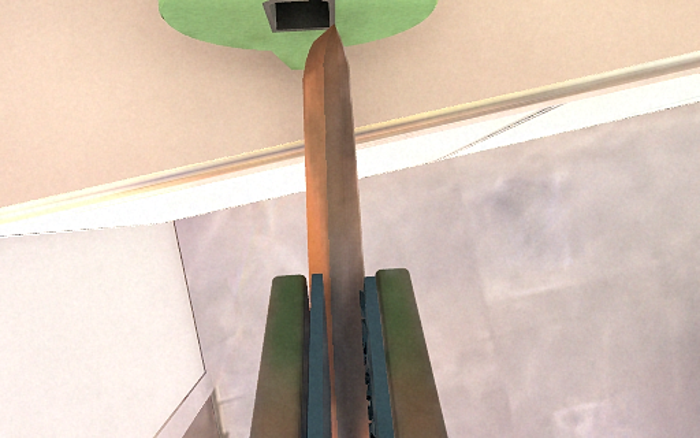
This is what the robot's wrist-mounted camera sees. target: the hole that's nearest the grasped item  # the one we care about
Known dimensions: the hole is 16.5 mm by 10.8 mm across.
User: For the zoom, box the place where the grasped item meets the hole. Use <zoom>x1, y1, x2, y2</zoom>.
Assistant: <zoom>180, 0, 460, 280</zoom>
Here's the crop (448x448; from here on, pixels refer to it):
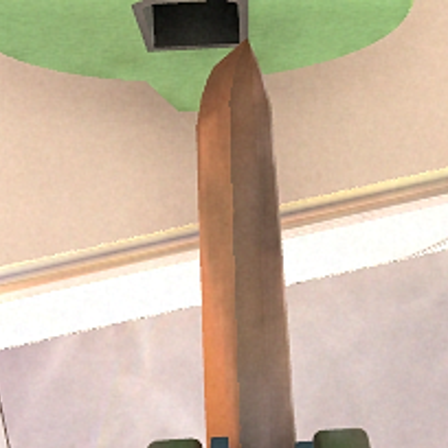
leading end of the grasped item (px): (230, 51)
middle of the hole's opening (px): (193, 25)
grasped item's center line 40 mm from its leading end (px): (248, 385)
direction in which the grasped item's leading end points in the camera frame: [-0.05, -1.00, 0.02]
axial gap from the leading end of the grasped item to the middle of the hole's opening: 3.2 mm
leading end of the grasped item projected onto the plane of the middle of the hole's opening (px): (228, 24)
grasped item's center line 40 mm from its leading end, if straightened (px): (250, 385)
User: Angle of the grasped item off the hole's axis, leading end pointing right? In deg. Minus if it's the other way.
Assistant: 0.4
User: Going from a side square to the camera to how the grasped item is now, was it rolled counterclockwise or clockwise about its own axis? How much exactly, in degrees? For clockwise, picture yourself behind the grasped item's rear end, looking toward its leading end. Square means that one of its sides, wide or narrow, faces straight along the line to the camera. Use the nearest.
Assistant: clockwise, 22.4 degrees
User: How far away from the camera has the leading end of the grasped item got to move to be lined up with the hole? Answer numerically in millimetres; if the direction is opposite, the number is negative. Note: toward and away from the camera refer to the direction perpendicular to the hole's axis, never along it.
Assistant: -0.5
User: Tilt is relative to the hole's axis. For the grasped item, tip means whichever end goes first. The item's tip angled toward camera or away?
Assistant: away
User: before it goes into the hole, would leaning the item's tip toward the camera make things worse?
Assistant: no
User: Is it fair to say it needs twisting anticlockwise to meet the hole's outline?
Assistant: Yes
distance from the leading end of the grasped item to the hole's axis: 4.2 mm
